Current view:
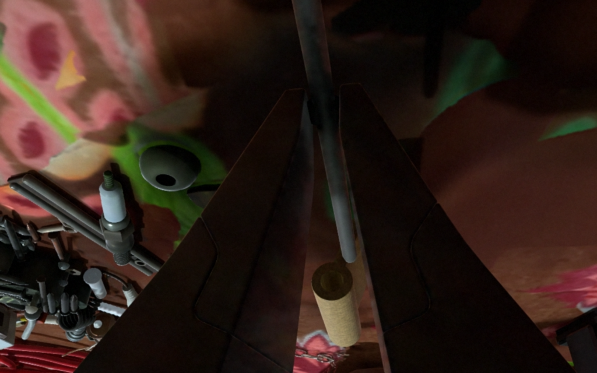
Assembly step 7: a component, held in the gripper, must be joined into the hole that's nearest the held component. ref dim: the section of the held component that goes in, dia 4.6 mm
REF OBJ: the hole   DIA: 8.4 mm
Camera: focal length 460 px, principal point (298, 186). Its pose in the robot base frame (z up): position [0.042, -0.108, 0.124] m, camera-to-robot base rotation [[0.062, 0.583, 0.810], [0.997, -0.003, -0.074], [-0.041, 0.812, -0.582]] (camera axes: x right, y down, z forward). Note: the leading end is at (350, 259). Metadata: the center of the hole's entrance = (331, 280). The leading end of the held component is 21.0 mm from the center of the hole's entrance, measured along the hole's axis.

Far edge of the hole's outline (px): (329, 270)
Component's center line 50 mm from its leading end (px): (334, 162)
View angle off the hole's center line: 25°
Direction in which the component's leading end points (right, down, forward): [0.17, 0.57, 0.80]
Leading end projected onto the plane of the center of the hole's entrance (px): (354, 286)
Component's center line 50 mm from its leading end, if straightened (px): (334, 161)
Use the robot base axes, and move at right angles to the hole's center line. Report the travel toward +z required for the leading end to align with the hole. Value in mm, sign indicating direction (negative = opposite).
-2.5
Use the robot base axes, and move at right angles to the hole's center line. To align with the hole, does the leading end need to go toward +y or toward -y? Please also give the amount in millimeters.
-y, 8.1 mm
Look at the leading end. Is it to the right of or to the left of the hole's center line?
Right
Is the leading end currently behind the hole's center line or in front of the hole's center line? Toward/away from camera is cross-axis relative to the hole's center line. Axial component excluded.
In front
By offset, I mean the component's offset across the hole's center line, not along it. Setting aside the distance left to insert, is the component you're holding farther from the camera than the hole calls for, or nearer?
Nearer
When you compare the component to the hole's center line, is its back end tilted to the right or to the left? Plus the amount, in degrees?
0°
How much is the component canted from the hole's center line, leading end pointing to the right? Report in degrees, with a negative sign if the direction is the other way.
0
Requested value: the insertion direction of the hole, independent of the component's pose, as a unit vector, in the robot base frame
[0.99, 0.10, 0.00]
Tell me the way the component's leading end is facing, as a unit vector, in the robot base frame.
[0.99, 0.10, -0.01]
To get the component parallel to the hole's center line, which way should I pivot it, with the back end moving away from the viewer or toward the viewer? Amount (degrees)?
0°
